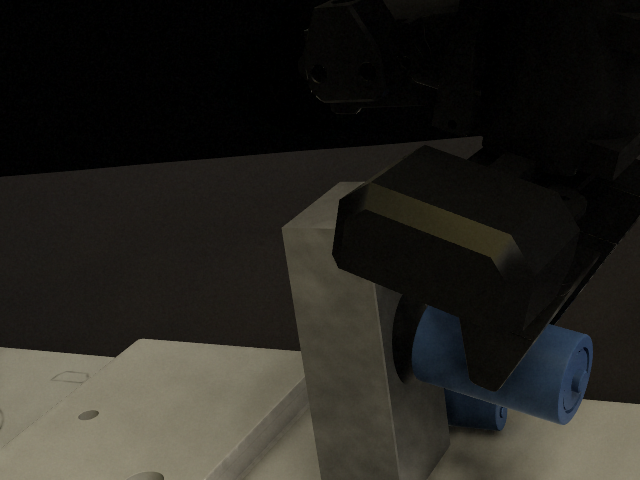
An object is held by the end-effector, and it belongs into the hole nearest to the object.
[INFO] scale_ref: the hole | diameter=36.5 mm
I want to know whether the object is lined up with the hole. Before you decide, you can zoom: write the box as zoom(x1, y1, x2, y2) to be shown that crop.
zoom(280, 120, 640, 480)
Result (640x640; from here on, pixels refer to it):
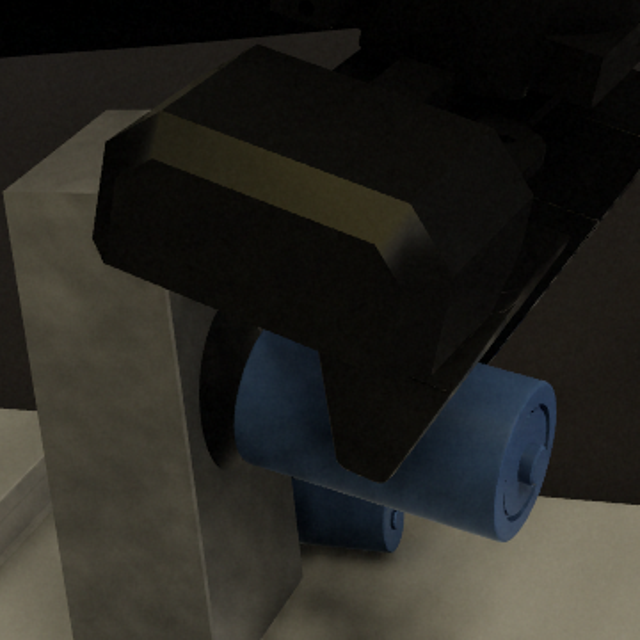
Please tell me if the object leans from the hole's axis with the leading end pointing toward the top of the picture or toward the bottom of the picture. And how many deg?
Up, 12°
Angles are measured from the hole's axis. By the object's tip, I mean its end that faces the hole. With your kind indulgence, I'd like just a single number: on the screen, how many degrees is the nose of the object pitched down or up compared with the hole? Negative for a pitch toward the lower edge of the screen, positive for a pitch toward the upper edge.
+12°
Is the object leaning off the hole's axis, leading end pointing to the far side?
Yes
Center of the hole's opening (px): [232, 384]
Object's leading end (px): [267, 386]
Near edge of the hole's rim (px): [199, 382]
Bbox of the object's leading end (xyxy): [230, 309, 301, 462]
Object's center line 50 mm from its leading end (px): [489, 452]
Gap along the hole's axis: 8 mm
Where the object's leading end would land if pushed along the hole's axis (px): [233, 384]
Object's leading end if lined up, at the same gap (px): [266, 386]
